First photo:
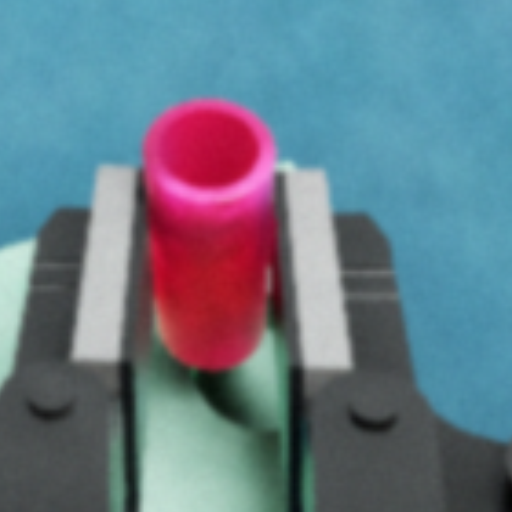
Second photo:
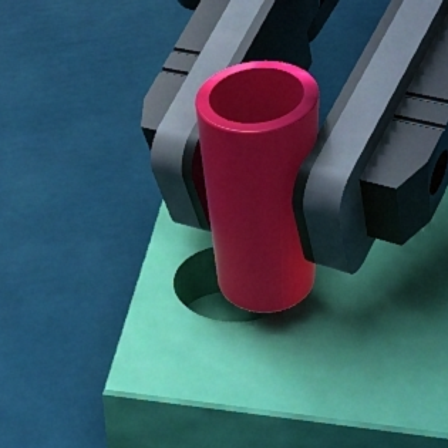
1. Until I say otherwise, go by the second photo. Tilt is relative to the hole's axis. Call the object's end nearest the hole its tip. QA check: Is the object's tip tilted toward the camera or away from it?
The tip is tilted 4.9° away from the camera.
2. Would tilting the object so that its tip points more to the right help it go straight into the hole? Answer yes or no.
no
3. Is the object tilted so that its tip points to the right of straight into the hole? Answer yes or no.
yes
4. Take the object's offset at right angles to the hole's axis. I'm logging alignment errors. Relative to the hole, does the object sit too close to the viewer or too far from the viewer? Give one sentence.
It sits too close to the viewer.
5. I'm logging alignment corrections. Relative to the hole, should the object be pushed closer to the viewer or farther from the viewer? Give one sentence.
It should be pushed farther from the viewer.
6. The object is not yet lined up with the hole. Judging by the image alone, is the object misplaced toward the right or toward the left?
Toward the right
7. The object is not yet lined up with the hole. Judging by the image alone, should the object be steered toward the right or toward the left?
Toward the left
